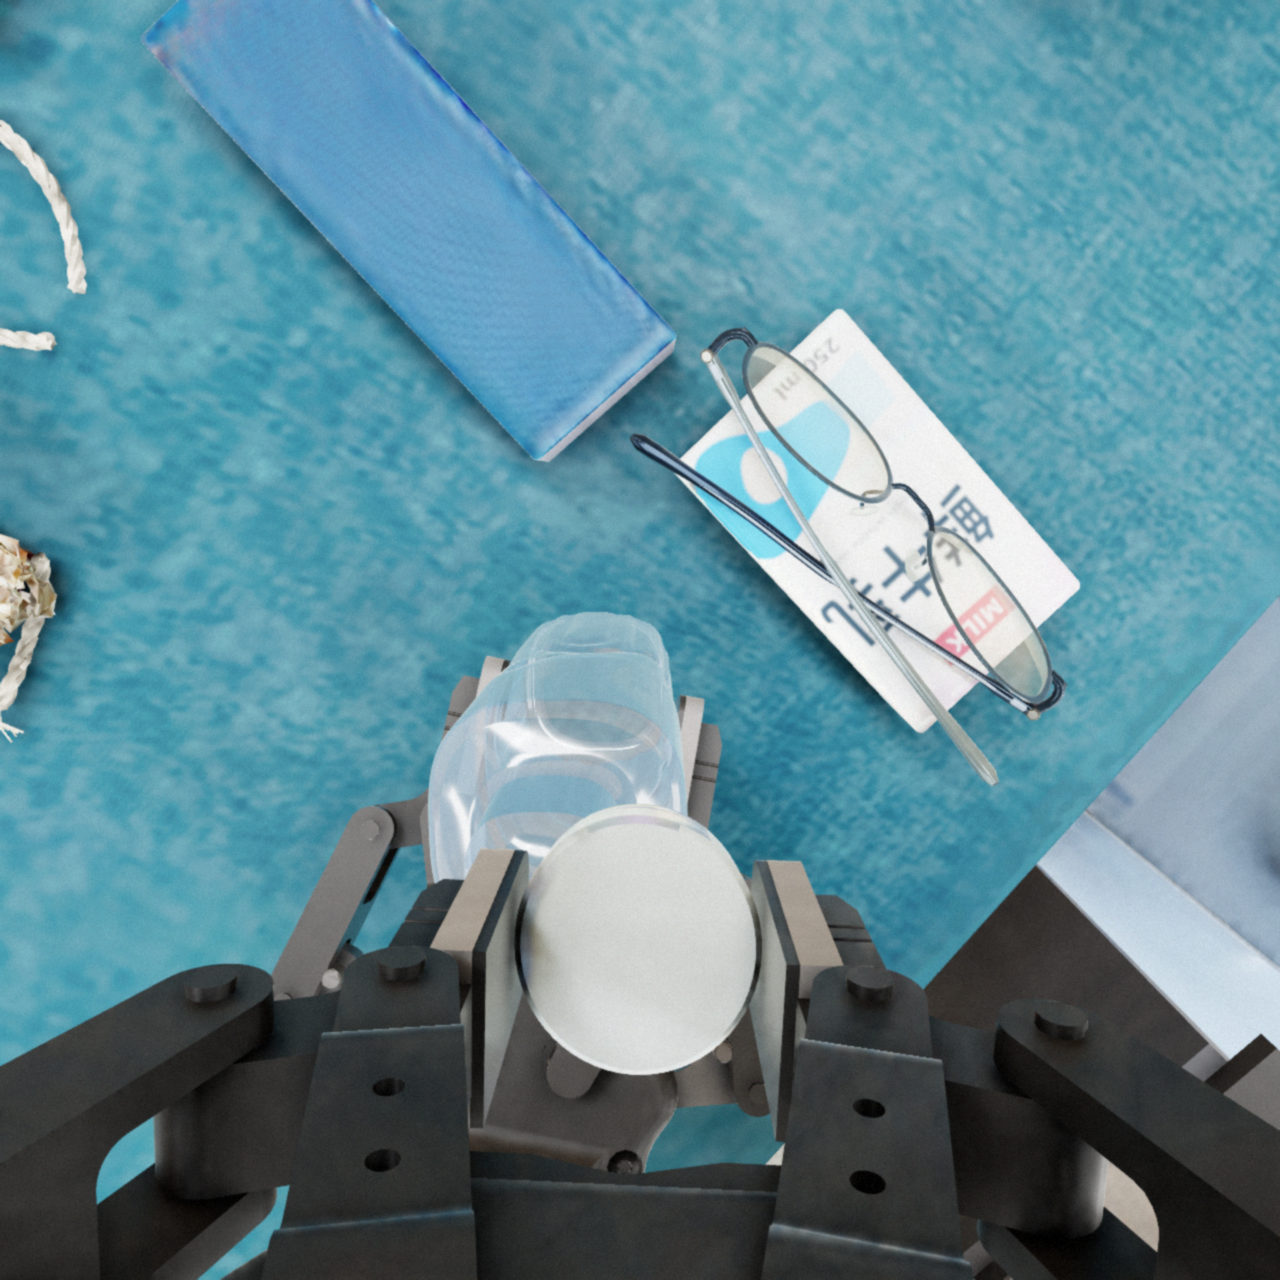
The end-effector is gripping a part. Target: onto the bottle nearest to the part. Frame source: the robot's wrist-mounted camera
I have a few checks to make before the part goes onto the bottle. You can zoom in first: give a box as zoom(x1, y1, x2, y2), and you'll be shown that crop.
zoom(400, 640, 910, 1150)
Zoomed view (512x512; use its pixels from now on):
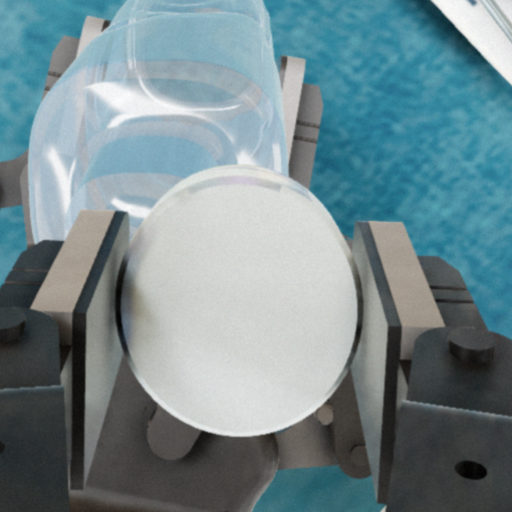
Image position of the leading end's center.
[240, 279]
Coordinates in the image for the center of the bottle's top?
[141, 250]
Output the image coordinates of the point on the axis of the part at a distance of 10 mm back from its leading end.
[239, 294]
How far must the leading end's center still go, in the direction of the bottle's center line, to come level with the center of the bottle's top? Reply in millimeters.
11 mm
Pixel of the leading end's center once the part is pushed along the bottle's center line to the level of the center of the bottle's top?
[241, 250]
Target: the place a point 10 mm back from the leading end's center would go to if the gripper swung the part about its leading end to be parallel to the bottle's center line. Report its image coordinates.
[239, 309]
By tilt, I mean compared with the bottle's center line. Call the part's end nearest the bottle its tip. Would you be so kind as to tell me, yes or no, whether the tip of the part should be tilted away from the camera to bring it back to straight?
No
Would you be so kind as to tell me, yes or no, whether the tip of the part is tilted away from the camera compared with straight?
Yes
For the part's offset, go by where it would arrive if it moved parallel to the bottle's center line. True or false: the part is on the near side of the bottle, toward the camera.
True
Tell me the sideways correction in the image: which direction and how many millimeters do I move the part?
Left, 16 mm
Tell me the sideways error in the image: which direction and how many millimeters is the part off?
Right, 16 mm
